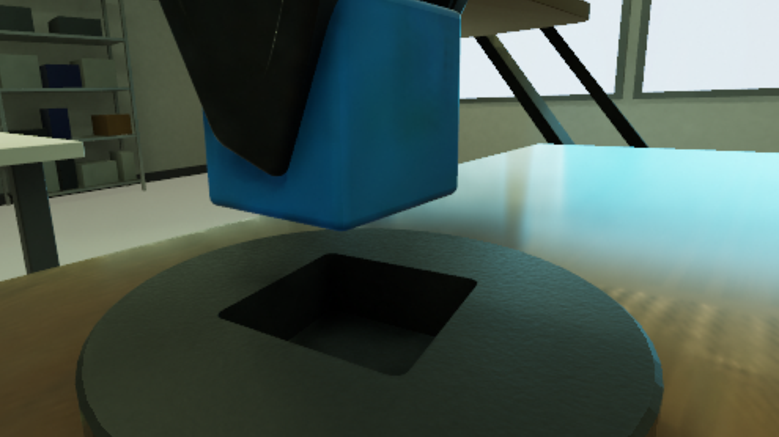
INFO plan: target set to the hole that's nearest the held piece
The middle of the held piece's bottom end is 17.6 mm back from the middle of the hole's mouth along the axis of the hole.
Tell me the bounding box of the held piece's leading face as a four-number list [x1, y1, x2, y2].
[205, 179, 461, 236]

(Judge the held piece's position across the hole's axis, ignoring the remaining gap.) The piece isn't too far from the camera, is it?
No, it isn't.

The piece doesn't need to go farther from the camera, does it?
Yes, it does.

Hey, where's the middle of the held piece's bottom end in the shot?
(335, 199)

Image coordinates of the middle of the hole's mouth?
(354, 296)

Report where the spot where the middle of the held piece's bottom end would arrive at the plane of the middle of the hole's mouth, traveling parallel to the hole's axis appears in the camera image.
(339, 301)

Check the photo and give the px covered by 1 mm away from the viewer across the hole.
2.5

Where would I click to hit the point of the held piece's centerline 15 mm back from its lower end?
(332, 105)

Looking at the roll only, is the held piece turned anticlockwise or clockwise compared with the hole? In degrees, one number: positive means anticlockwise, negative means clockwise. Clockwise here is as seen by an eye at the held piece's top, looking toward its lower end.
-9

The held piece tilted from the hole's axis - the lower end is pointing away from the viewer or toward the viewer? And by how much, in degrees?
1° toward

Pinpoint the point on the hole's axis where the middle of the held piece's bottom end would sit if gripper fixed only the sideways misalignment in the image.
(351, 197)
